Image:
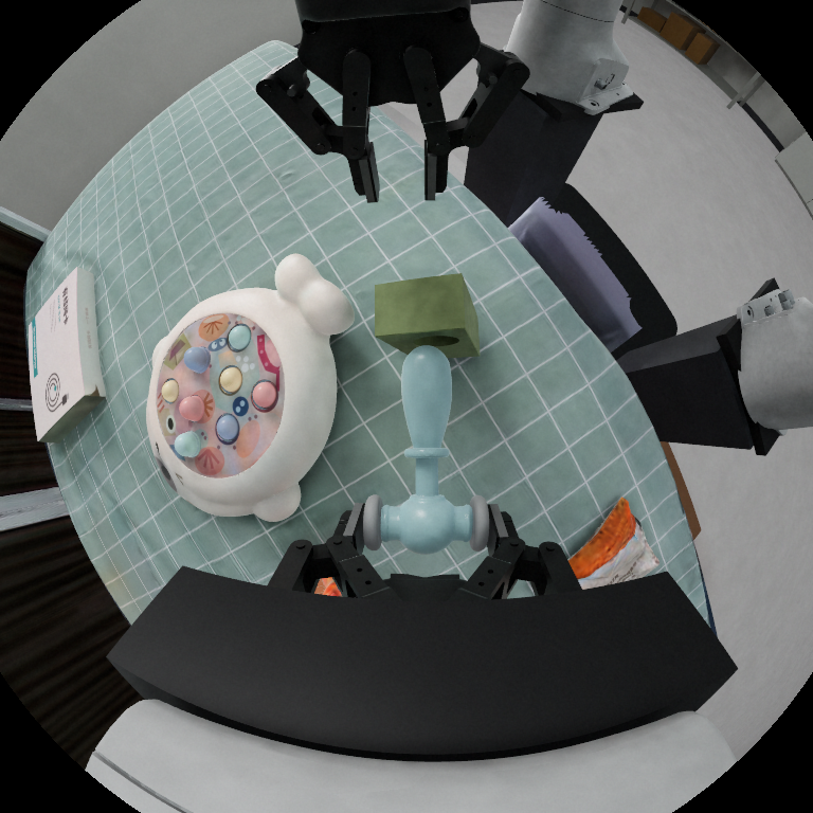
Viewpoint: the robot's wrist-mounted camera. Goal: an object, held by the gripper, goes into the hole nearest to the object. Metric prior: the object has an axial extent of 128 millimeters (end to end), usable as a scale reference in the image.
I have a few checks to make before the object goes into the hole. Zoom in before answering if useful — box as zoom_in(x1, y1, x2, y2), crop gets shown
zoom_in(300, 320, 540, 560)
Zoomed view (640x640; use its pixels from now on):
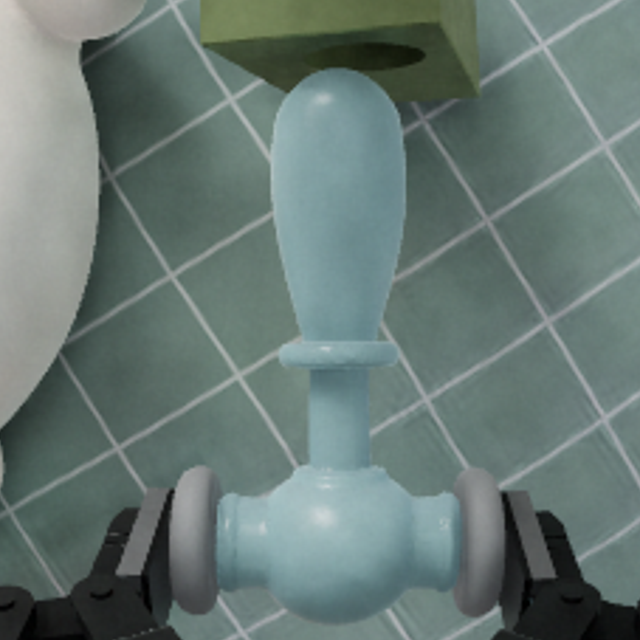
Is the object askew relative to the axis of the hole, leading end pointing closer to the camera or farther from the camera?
farther
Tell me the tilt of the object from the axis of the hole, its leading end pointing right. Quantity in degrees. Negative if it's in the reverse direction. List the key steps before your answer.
Leading end at (336, 71)
50 mm back along its center line: (337, 282)
If it were straight, that would be at (342, 283)
The difference has a component of 4.4 px left
At about 4.36 px/mm, that's 4.4 / 4.36 = 1.0 mm
Its rear end leans asin(1.0 / 50) = 1° that way, so its leading end points right
Answer: +1
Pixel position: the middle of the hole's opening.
(363, 58)
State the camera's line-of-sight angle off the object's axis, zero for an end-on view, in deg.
71 degrees
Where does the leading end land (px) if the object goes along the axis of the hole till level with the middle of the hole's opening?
(336, 52)
